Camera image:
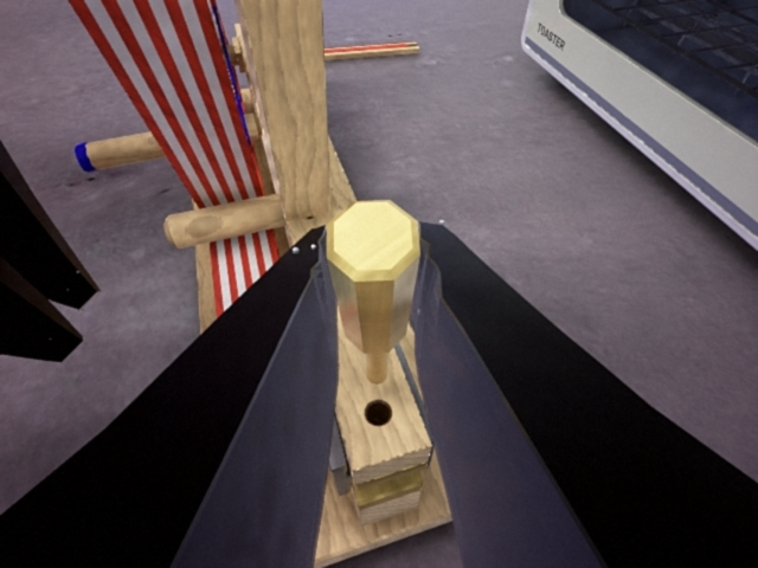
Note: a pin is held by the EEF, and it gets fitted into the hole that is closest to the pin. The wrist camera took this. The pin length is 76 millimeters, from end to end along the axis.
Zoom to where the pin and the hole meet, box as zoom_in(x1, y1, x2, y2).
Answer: zoom_in(290, 300, 480, 490)
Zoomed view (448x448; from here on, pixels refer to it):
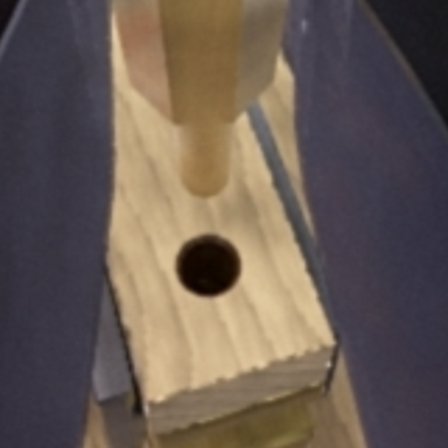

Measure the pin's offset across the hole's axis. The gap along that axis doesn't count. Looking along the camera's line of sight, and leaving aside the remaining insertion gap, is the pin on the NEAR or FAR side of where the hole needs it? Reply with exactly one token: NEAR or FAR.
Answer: FAR

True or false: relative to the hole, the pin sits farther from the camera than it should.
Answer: True

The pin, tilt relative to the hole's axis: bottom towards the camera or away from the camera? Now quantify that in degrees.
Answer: Away, 16 degrees

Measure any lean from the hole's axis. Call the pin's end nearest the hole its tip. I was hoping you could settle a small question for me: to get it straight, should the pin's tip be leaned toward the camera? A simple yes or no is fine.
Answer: Yes

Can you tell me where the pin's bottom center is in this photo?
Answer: (204, 174)

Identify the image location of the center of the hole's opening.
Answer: (208, 264)

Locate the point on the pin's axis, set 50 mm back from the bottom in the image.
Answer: (200, 23)

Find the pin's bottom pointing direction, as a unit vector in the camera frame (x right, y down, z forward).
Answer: [0.00, 0.41, 0.91]

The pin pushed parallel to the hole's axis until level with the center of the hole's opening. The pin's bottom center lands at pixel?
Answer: (204, 198)
